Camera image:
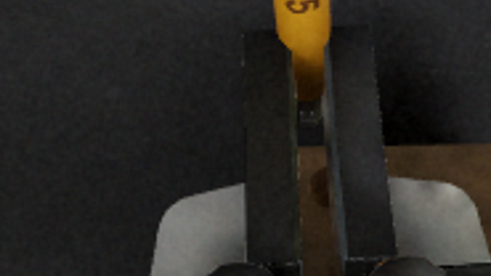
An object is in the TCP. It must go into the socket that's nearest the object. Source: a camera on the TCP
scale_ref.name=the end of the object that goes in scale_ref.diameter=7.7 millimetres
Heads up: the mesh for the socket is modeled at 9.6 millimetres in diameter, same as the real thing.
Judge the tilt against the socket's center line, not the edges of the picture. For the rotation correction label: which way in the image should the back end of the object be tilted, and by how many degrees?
Left, 3°

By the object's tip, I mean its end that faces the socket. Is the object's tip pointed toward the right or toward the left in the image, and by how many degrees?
Toward the left, 3°

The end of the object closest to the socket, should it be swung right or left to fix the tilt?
It should be swung right.

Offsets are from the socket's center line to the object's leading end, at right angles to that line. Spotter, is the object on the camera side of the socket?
Yes

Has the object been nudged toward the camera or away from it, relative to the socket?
Toward it

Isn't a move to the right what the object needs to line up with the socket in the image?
Yes
